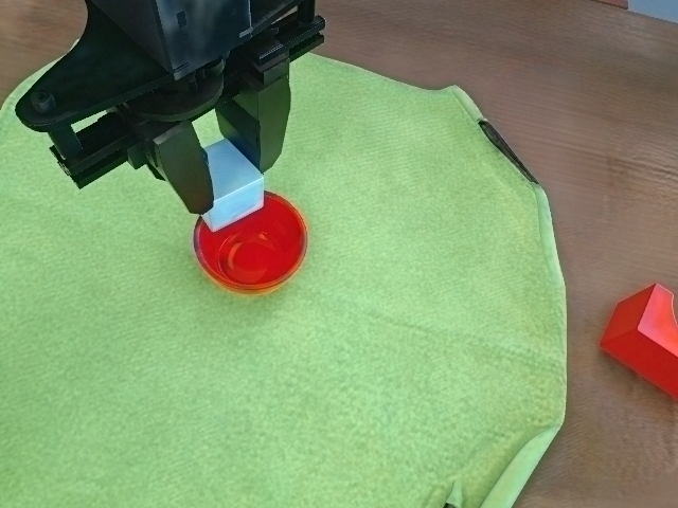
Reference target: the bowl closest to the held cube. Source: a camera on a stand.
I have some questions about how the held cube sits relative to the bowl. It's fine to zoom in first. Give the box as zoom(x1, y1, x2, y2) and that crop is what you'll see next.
zoom(120, 100, 360, 340)
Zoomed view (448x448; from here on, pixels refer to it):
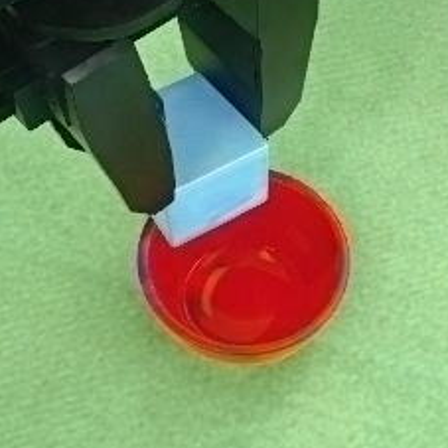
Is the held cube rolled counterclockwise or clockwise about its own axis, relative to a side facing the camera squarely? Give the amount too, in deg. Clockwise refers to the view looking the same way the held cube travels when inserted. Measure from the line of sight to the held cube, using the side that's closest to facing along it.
Counterclockwise, 24 deg
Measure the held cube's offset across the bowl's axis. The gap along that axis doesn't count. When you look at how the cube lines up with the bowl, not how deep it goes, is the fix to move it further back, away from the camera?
No
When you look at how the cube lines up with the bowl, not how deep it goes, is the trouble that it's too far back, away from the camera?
Yes
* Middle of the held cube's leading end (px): [195, 186]
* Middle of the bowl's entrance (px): [245, 256]
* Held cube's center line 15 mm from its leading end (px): [190, 150]
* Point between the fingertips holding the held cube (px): [184, 134]
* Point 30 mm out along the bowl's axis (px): [247, 188]
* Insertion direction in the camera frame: [-0.16, 0.41, 0.90]
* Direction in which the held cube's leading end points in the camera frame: [-0.14, 0.42, 0.90]
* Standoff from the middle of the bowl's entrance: 3.1 mm
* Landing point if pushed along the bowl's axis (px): [195, 193]
